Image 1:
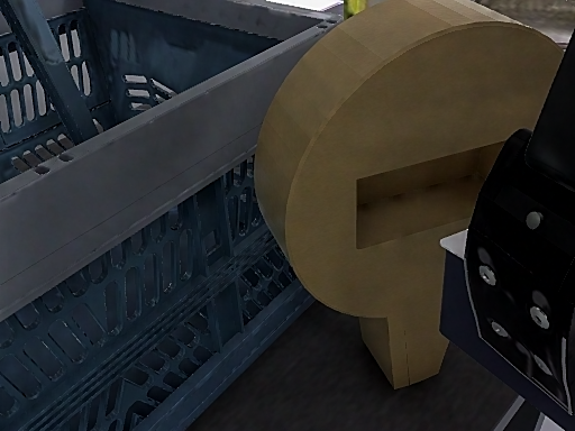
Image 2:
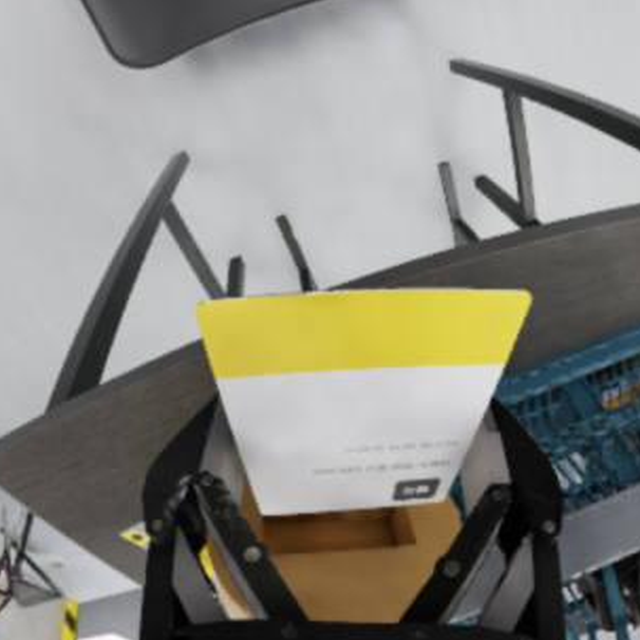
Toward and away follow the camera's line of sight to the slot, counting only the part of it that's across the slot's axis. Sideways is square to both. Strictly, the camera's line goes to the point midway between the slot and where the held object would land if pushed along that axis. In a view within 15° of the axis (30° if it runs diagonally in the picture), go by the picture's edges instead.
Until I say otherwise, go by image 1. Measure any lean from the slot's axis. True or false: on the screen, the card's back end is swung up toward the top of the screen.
True

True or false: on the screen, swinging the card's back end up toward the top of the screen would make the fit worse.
True

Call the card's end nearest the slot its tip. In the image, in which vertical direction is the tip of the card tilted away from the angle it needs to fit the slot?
Down

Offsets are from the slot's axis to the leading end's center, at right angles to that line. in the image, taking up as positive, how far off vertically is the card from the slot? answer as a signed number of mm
+3.4 mm

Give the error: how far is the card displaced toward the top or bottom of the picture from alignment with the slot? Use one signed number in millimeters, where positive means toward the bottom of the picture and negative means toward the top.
-3.4 mm

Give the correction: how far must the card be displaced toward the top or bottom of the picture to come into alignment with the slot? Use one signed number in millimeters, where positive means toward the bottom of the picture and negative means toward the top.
+3.4 mm

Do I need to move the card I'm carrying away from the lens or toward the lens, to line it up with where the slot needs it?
I need to move it away from the lens.

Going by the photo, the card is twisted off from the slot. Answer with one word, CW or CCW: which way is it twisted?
CW

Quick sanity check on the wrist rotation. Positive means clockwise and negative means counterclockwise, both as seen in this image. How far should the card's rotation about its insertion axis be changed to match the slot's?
-3°
